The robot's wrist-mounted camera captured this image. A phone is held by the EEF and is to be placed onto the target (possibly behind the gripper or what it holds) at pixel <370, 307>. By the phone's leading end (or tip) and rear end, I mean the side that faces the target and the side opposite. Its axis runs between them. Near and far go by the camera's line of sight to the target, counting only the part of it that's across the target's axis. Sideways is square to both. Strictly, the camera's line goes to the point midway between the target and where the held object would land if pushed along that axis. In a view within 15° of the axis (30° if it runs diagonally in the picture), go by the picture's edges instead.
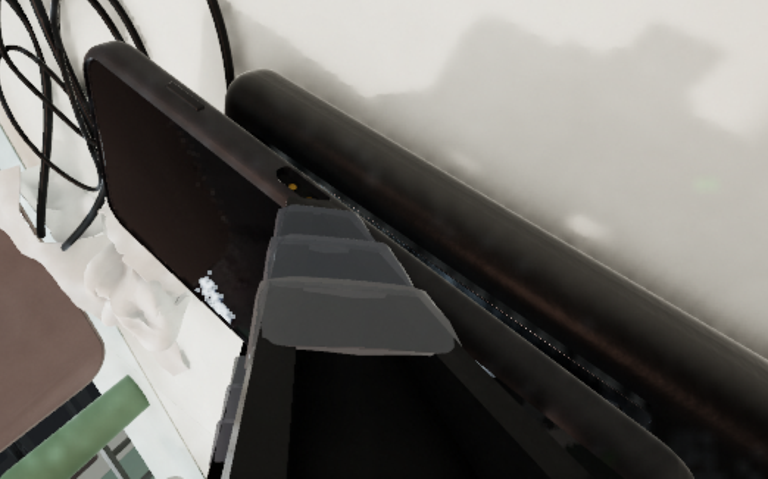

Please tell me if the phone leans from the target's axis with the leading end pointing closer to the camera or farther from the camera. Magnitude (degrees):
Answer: 0°
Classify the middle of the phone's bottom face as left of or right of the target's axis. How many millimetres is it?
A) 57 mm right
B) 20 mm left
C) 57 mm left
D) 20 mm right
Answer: B
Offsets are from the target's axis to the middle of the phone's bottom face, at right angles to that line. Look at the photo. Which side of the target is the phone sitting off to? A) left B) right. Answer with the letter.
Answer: A
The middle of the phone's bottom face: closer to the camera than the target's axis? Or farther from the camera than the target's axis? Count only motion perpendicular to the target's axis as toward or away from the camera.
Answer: closer
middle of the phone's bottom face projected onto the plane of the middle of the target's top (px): (329, 256)
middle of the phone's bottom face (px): (302, 281)
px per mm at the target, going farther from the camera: 1.8
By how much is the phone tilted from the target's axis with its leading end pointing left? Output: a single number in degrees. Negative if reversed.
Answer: 3
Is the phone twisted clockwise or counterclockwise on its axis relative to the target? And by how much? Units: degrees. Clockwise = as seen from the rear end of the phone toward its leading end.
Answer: 6° clockwise
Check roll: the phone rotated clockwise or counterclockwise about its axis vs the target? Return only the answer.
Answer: clockwise
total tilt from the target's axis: 3°
